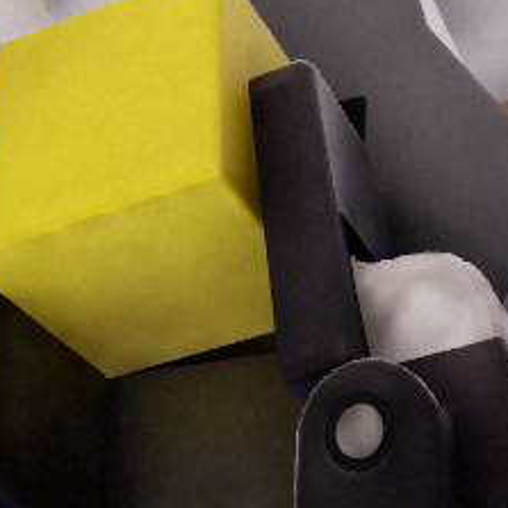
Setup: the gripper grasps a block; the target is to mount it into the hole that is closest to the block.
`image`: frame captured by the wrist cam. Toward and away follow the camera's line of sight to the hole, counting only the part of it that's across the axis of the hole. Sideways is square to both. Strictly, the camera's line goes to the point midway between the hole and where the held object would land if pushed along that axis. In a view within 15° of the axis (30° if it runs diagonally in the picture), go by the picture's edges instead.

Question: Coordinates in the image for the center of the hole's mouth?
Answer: [236, 231]
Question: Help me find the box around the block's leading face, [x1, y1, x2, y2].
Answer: [106, 107, 340, 381]
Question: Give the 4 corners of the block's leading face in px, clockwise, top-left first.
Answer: [120, 171], [322, 107], [340, 320], [106, 381]
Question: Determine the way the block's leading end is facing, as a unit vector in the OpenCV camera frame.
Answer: [0.42, 0.62, 0.66]
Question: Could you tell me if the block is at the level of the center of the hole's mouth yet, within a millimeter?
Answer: yes
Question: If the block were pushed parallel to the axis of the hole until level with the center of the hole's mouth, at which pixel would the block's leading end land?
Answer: [222, 242]
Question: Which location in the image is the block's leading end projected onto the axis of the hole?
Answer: [233, 227]
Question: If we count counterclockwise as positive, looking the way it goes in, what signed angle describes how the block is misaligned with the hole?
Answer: 7°
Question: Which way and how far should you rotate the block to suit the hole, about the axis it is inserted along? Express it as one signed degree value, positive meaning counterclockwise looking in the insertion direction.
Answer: -7°
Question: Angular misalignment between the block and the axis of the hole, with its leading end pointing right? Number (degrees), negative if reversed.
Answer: 1
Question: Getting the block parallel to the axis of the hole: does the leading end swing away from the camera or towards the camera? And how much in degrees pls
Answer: 1° away
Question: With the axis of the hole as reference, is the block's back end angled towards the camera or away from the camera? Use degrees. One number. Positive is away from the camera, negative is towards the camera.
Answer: 1
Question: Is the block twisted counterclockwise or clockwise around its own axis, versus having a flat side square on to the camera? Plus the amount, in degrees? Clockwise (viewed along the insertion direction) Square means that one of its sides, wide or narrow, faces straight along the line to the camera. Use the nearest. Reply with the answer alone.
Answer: 34° clockwise
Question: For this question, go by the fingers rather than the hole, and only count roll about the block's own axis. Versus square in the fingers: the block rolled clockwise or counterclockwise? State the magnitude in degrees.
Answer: 5° clockwise
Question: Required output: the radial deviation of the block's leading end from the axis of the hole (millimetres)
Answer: 2
